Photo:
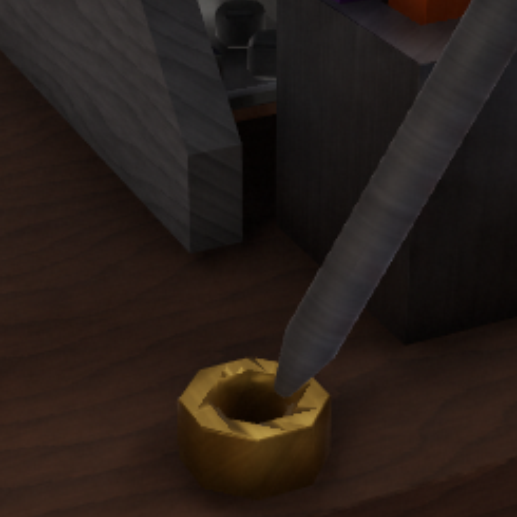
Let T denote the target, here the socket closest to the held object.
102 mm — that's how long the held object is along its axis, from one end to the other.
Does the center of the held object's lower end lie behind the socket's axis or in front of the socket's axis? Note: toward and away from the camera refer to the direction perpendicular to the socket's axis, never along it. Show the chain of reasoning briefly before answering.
Lower end at [281, 392], socket at [253, 396]
Gap along the axis ≈ 2.9 mm
Pushed straight in, it lands at [281, 415]
Its miss has a component of 18.5 px toward the viewer
Scale that way ≈ 5.01 px/mm
Offset = 18.5 / 5.01 = 3.7 mm
Answer: in front
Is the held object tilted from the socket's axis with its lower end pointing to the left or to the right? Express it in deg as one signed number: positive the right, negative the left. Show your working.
Lower end at [281, 392]
30 mm back along its center line: [414, 163]
If it were straight, that would be at [283, 141]
The difference has a component of 132.2 px to the right
At about 10.11 px/mm, that's 132.2 / 10.11 = 13.1 mm
Its back end leans asin(13.1 / 30) = 26° that way, so its lower end points to the left
Answer: -26
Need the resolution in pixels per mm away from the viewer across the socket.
4.9
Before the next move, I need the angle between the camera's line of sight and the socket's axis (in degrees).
57
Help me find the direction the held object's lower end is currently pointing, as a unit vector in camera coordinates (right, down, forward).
[-0.39, 0.78, 0.48]
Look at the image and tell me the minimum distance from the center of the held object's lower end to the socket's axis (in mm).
4.8
